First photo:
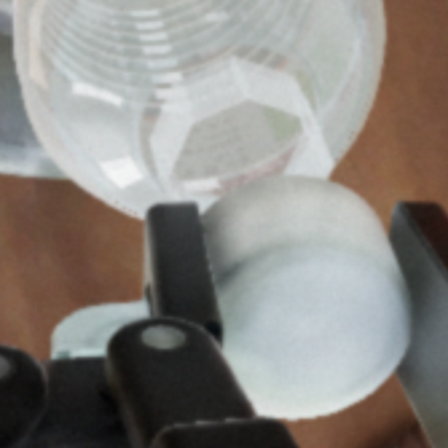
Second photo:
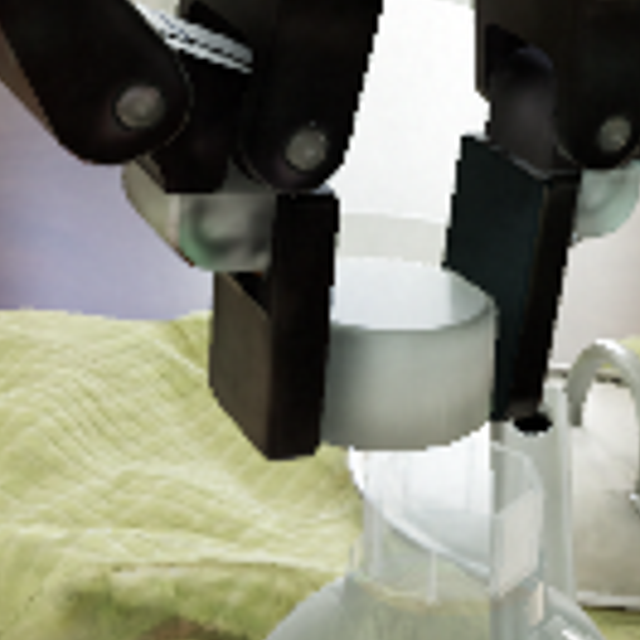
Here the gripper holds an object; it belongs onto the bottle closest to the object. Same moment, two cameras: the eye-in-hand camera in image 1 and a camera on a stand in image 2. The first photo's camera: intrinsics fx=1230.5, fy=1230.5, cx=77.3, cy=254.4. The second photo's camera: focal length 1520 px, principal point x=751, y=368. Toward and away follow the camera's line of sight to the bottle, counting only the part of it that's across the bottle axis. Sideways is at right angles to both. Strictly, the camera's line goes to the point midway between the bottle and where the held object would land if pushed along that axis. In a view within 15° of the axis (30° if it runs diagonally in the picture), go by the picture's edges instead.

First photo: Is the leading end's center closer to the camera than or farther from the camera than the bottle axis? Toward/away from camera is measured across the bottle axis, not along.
farther

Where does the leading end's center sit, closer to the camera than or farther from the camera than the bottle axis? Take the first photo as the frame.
farther

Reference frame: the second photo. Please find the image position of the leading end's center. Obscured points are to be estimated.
x=380, y=405

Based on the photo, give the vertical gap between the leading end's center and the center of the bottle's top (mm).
6

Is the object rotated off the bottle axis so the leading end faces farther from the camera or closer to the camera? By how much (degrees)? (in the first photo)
1° closer

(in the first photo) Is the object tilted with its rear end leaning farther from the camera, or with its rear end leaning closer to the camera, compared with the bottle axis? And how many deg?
1° farther

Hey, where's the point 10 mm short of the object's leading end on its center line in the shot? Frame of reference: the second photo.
x=384, y=339

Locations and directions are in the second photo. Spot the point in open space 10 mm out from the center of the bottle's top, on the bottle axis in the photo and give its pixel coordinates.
x=458, y=411

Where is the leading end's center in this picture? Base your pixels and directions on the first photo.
x=282, y=267

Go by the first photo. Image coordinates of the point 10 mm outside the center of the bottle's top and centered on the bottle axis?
x=259, y=204

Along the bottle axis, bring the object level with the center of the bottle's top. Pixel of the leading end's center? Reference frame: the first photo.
x=274, y=246

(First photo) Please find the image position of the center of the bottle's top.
x=246, y=171

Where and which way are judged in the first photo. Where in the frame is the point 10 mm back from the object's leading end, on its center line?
x=294, y=306

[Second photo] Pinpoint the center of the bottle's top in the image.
x=454, y=475

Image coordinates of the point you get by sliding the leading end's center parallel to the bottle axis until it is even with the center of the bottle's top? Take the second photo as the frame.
x=379, y=444

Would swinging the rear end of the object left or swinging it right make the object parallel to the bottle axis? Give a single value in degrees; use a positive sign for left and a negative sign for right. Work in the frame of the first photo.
-3
